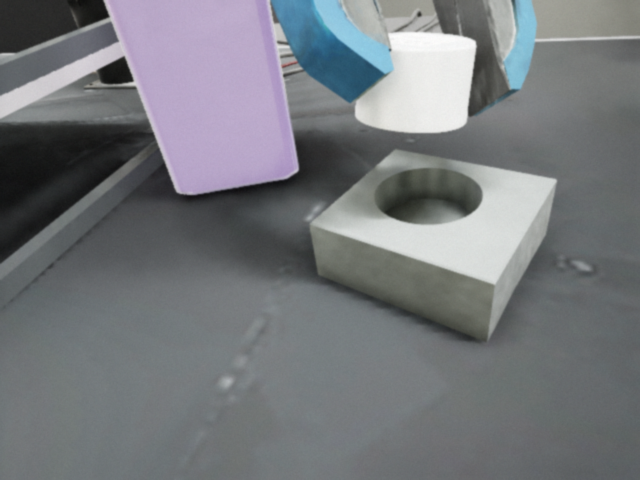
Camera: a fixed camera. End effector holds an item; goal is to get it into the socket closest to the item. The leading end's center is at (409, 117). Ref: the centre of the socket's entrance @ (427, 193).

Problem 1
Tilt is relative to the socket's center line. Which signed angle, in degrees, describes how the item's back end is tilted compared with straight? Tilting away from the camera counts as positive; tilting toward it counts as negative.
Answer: +7°

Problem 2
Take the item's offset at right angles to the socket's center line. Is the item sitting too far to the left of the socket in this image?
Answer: Yes

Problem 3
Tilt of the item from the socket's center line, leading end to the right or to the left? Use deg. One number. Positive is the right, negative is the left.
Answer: -6

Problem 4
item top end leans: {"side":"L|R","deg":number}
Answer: {"side":"R","deg":6}

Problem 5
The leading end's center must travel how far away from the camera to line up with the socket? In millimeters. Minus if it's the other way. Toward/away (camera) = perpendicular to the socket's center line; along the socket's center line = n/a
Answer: -2.6

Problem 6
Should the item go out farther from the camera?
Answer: No

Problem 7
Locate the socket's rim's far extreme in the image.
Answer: (426, 167)

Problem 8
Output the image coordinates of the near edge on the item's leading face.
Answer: (409, 134)

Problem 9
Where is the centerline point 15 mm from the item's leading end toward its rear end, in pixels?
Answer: (413, 75)

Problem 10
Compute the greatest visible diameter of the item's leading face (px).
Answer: 111

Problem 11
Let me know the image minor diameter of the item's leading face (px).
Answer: 31

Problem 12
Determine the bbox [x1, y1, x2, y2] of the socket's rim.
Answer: [373, 168, 482, 224]

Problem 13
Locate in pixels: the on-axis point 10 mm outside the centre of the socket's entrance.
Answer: (427, 172)

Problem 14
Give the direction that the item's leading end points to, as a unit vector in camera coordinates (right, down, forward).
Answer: [0.01, 0.86, 0.52]

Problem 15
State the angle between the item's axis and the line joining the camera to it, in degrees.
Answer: 74

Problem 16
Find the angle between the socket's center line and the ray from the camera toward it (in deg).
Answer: 58

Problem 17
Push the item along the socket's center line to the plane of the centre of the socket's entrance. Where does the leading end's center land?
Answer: (410, 190)
